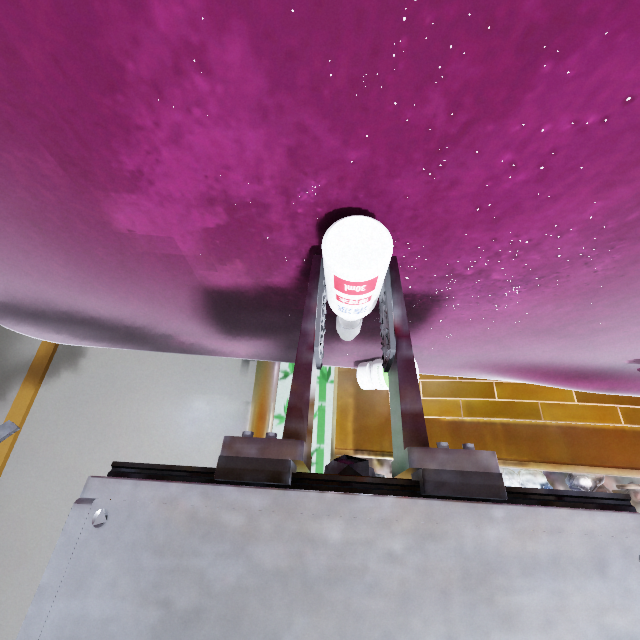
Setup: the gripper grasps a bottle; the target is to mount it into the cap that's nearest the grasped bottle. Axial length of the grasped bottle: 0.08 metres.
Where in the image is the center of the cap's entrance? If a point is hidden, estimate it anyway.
(349, 318)

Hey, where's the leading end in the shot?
(350, 310)

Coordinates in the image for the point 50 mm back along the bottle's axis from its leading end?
(354, 276)

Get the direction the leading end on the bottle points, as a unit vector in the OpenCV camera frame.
[0.06, 0.31, 0.95]

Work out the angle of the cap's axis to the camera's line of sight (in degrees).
25.0°

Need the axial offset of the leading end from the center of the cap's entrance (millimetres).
19.8 mm

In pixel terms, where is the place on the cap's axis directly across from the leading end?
(351, 306)

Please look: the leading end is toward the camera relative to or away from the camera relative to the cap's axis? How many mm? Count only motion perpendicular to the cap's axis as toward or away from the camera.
Toward, 3.4 mm

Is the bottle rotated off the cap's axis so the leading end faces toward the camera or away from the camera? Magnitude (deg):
Away, 6.8°

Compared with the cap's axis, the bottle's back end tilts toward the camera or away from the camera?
Toward

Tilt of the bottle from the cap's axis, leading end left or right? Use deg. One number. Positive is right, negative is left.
0.7

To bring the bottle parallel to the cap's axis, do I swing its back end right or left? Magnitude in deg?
Right, 0.7°
